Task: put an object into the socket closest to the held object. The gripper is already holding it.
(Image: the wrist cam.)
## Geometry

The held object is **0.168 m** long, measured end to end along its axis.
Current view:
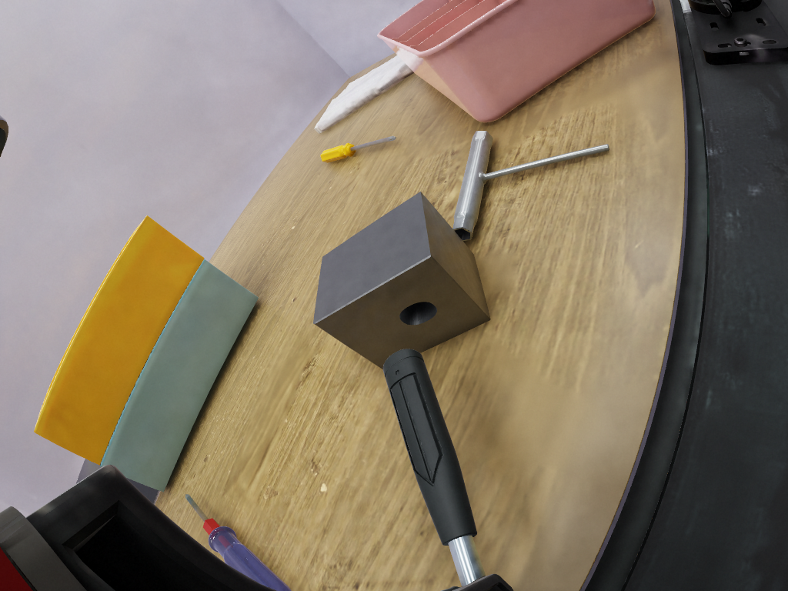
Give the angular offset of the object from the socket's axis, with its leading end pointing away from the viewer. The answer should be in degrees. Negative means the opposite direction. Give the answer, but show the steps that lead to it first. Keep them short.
If it were straight, the object would be seen about 56° from end-on
It's seen about 51° from end-on
Its tail end leans 56 - 51 = 5° toward the viewer, so its leading end points away from the viewer
So: 5
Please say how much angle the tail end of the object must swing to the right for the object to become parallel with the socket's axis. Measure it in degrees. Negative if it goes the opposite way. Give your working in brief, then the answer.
Leading end at x=401, y=359
50 mm back along its center line: x=433, y=459
If it were straight, that would be at x=407, y=467
The difference has a component of 26.4 px to the right
At about 2.7 px/mm, that's 26.4 / 2.7 = 9.8 mm
Its tail end leans asin(9.8 / 50) = 11° that way, so its leading end points to the left
So: -11
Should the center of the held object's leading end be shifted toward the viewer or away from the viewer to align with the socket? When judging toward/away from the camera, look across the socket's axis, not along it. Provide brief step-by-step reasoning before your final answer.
Leading end at x=401, y=359, socket at x=418, y=313
Gap along the axis ≈ 28.7 mm
Pushed straight in, it lands at x=398, y=310
Its miss has a component of 4.6 px toward the viewer
Scale that way ≈ 1.33 px/mm
Offset = 4.6 / 1.33 = 3.5 mm
So: Away
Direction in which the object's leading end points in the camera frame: [-0.22, -0.63, 0.74]
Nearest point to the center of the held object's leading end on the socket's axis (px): x=422, y=362
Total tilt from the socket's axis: 13°
